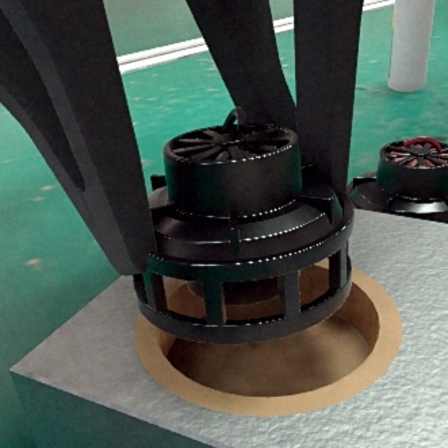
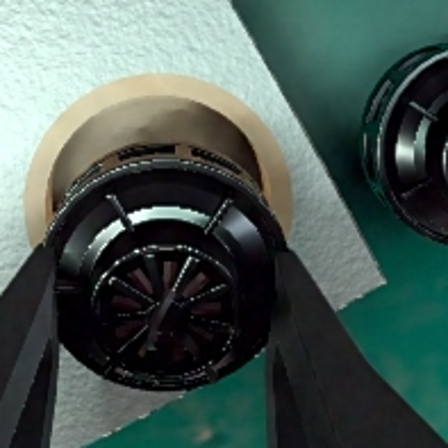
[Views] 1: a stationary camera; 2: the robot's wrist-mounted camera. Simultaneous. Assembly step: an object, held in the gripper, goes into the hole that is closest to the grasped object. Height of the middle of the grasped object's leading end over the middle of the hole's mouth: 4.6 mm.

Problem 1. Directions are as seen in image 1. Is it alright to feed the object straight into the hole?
No. Swing the object's back end 4° nearer to the camera, pivoting on its leading end. Move the object 3.9 mm to the right and 4.8 mm nearer to the camera. Then push it straight in.
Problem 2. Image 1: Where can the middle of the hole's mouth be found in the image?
(266, 317)
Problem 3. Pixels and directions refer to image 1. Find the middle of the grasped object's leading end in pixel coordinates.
(243, 281)
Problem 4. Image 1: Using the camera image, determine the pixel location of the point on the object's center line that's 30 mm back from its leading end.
(227, 115)
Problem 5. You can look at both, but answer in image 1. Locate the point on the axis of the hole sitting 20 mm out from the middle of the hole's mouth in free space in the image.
(263, 217)
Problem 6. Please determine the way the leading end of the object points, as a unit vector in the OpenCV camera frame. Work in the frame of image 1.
[0.08, 0.88, 0.47]
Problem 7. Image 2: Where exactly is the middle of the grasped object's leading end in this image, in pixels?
(163, 250)
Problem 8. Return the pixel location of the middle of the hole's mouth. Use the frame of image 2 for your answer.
(158, 208)
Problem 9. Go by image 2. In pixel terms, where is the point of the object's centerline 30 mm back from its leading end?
(166, 327)
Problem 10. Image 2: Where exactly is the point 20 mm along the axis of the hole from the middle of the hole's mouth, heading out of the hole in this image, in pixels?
(161, 239)
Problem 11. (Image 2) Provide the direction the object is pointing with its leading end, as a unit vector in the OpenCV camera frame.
[0.05, -0.22, 0.97]
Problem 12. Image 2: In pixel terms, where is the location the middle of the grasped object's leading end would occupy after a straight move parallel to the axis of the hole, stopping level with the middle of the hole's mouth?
(162, 243)
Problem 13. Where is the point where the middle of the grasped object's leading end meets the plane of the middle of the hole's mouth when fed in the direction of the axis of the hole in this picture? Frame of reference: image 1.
(244, 302)
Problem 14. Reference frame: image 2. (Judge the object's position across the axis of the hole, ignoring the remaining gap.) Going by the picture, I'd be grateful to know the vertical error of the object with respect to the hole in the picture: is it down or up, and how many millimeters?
Down, 6.1 mm
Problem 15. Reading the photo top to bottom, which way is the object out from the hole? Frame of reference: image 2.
Toward the bottom
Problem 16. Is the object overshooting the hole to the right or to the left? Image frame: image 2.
right
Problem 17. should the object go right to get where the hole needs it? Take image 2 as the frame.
no
